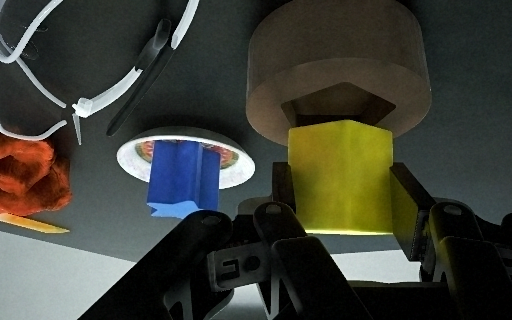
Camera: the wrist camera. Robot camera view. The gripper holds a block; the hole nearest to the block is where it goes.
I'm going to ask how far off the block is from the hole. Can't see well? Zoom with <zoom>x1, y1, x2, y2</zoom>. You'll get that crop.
<zoom>210, 30, 430, 250</zoom>
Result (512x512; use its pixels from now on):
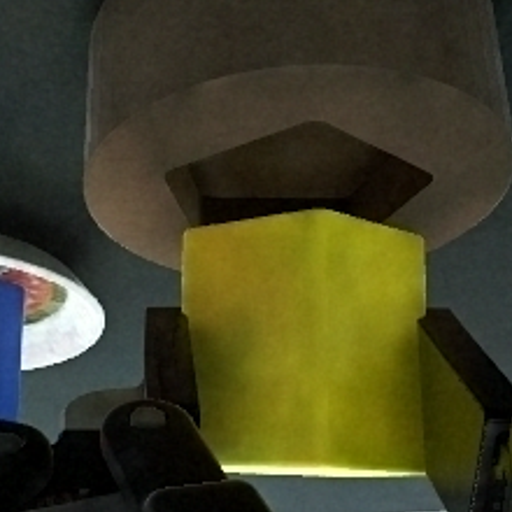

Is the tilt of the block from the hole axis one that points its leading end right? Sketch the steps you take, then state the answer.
Leading end at (297, 242)
30 mm back along its center line: (297, 414)
If it were straight, that would be at (306, 407)
The difference has a component of 9.1 px left
At about 6.14 px/mm, that's 9.1 / 6.14 = 1.5 mm
Its tail end leans asin(1.5 / 30) = 3° that way, so its leading end points right
So: yes

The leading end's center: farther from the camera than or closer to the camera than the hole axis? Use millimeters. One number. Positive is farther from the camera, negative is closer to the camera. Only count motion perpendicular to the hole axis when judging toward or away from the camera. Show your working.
Leading end at (297, 242), hole at (291, 197)
Gap along the axis ≈ 7.8 mm
Pushed straight in, it lands at (295, 203)
Its miss has a component of 6.6 px farther from the camera
Scale that way ≈ 2.76 px/mm
Offset = 6.6 / 2.76 = 2.4 mm
So: +2.4

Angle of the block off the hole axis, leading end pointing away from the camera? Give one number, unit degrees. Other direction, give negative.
-12

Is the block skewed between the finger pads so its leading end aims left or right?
right

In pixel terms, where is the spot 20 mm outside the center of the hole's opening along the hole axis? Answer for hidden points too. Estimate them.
(297, 301)

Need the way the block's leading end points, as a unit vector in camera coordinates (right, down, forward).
[0.04, -0.98, 0.20]

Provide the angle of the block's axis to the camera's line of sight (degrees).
75
